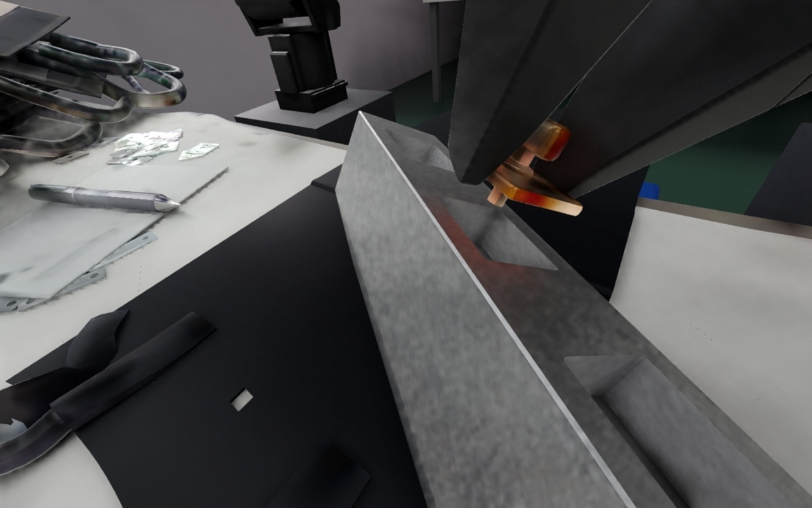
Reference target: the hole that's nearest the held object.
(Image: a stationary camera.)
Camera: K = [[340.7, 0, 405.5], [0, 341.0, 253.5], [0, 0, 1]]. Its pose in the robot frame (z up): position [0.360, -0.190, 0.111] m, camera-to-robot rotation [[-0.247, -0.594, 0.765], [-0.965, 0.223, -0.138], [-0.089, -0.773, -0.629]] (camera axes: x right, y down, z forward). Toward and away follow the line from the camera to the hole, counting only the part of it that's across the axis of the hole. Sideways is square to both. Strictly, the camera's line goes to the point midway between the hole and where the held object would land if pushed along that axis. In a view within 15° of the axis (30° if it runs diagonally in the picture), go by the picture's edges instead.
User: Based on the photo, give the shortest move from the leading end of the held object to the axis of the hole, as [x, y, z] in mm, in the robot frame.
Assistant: [-0.5, -3.0, -1.6]

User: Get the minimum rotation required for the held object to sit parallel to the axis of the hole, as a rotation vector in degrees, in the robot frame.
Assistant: [-1, 0, 0]

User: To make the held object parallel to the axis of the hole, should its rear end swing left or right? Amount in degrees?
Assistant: 0°

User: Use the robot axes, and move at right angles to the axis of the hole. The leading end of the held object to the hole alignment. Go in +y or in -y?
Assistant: -y

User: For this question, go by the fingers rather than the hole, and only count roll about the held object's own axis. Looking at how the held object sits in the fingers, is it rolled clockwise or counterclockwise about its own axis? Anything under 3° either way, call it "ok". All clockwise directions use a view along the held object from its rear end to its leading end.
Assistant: Counterclockwise

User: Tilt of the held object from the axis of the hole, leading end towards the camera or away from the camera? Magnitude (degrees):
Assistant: Towards, 1°

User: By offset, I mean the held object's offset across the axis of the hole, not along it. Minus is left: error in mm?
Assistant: -2.9 mm

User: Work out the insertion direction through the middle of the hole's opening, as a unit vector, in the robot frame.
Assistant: [0.00, 0.46, -0.89]

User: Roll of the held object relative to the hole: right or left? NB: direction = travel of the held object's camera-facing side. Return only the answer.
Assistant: Right

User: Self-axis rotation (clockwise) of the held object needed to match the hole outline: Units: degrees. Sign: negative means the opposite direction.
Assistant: 3

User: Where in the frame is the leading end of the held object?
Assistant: (495,202)

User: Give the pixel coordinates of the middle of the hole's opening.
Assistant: (493,230)

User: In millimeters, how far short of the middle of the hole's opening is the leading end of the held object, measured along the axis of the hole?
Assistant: 6.3 mm

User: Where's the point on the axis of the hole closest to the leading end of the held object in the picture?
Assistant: (508,206)

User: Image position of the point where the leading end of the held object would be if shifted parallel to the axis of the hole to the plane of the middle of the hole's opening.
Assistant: (481,226)
